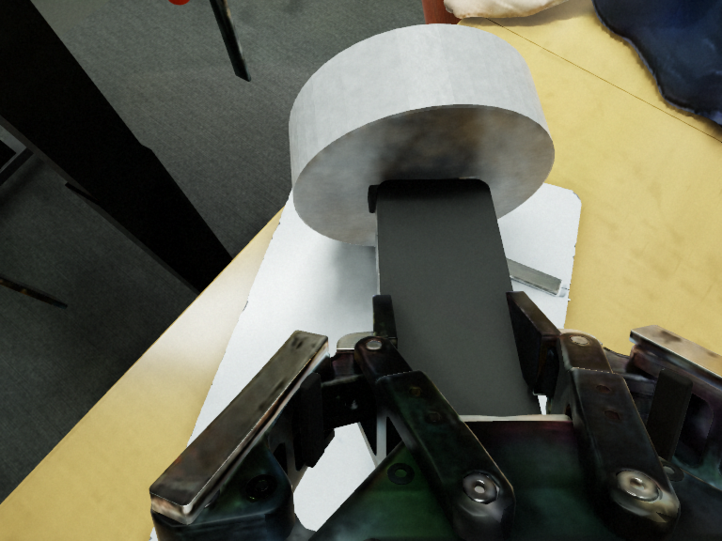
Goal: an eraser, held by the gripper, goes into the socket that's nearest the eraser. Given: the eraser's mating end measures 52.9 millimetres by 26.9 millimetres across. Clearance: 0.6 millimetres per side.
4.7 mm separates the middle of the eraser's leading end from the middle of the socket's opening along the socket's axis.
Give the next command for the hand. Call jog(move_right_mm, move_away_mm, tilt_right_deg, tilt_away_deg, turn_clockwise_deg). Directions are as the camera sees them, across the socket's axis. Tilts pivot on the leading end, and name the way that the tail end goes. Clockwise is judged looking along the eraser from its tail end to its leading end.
jog(-3.6, 5.6, 3, 13, 0)
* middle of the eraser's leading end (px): (428, 197)
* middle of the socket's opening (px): (420, 195)
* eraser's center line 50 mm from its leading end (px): (439, 285)
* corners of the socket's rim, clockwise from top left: (368, 185), (480, 175), (466, 204), (366, 213)
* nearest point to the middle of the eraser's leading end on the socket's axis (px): (422, 203)
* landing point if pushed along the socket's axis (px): (426, 188)
